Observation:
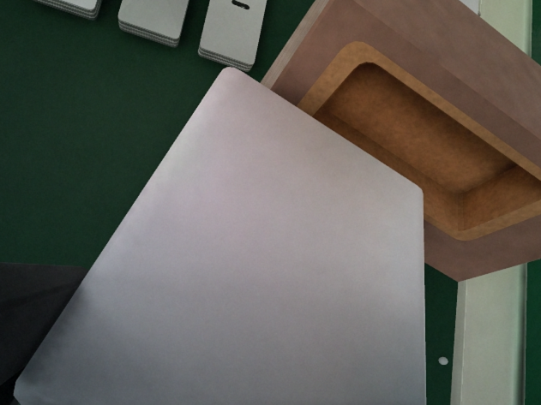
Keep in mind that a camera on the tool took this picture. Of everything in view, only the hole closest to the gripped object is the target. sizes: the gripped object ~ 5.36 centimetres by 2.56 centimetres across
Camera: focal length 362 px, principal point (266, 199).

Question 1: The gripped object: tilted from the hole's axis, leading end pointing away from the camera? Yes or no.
yes
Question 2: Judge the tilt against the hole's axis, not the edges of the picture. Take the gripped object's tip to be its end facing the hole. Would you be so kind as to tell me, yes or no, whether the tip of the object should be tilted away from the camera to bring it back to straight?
No
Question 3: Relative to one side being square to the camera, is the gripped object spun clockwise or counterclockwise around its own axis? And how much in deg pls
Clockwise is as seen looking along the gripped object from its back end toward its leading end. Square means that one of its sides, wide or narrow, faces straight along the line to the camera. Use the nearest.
clockwise, 21.2 deg
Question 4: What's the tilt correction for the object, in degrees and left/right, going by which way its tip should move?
2.6° right
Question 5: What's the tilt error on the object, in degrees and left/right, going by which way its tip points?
2.6° left
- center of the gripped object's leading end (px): (303, 163)
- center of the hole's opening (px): (420, 161)
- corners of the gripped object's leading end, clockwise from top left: (226, 60), (429, 192), (356, 236), (187, 137)
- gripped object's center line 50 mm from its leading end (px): (239, 381)
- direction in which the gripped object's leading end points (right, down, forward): [0.26, -0.73, 0.63]
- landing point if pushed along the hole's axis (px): (310, 141)
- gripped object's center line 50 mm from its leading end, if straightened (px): (227, 382)
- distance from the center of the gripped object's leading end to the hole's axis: 27 mm
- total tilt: 4.3 deg
